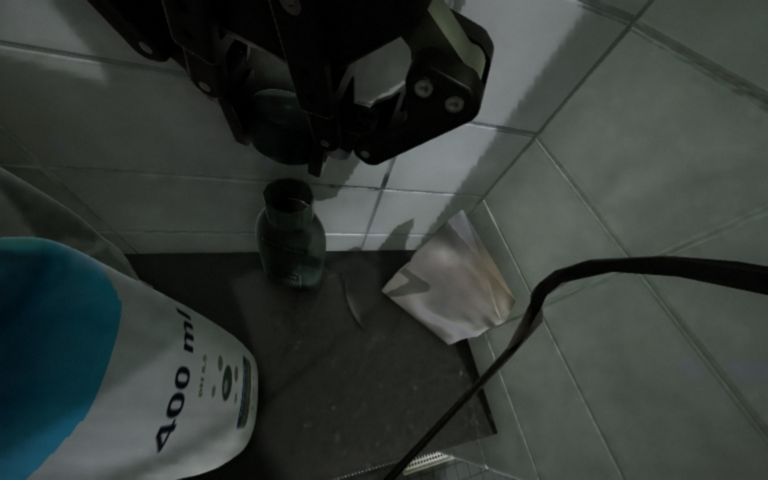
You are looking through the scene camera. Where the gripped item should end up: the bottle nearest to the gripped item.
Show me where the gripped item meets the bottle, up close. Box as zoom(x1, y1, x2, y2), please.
zoom(190, 80, 370, 260)
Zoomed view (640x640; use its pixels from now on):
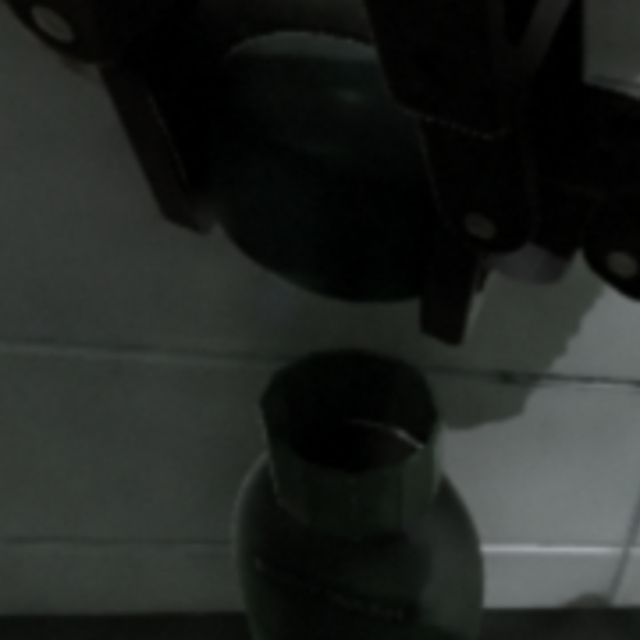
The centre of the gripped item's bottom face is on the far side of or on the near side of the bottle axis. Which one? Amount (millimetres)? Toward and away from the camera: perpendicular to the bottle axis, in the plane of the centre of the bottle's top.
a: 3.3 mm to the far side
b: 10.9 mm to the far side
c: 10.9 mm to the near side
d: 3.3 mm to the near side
b
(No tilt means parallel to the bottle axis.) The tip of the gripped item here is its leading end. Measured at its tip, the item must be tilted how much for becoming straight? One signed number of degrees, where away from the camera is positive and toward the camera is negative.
-2°
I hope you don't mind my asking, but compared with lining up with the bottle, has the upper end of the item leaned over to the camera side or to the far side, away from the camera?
Camera side
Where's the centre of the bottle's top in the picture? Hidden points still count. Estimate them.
[354, 409]
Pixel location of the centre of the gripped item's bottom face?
[338, 231]
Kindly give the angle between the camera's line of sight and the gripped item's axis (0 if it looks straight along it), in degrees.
50 deg
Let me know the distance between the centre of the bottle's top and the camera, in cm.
18.2 cm
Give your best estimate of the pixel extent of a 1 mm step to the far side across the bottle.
4.0
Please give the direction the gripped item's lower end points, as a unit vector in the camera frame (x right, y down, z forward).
[-0.40, 0.51, 0.76]
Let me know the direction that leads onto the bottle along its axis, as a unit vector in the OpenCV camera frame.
[-0.26, 0.54, 0.80]
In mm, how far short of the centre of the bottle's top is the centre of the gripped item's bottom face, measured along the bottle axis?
31.7 mm
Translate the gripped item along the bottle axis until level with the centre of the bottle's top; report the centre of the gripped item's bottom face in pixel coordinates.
[348, 368]
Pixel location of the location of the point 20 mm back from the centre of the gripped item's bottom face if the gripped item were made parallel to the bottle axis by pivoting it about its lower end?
[330, 117]
